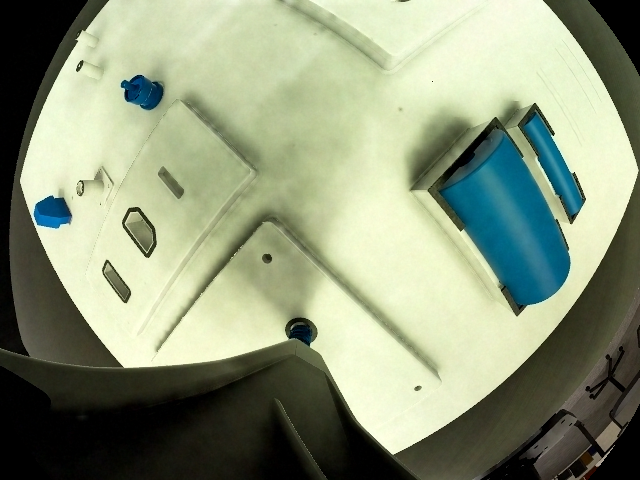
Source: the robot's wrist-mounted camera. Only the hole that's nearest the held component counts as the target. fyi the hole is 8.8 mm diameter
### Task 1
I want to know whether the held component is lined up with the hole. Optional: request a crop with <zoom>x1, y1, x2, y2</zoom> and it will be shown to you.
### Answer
<zoom>260, 300, 360, 400</zoom>
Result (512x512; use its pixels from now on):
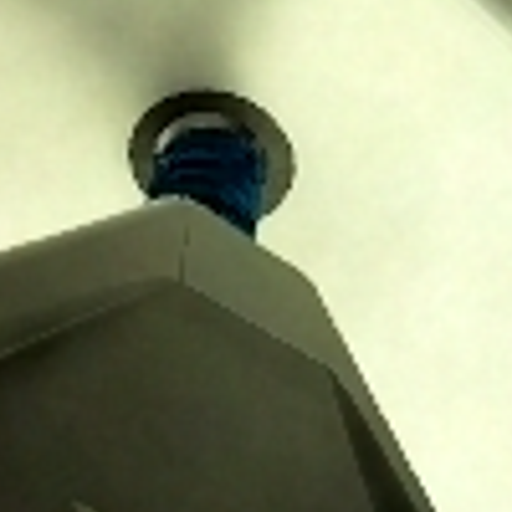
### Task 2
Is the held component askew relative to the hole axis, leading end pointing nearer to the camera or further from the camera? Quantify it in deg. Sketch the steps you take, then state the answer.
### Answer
If it were straight, the held component would be seen about 33° from end-on
It's seen about 30° from end-on
Its tail end leans 33 - 30 = 3° nearer to the camera, so its leading end points further from the camera
Answer: Further, 3 deg
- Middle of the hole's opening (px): [211, 162]
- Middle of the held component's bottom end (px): [209, 171]
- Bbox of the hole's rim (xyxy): [154, 113, 268, 208]
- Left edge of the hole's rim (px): [155, 147]
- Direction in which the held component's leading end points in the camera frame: [0.04, -0.13, 0.99]
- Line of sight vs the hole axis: 33 deg
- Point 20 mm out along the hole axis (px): [169, 322]
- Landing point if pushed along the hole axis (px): [212, 162]
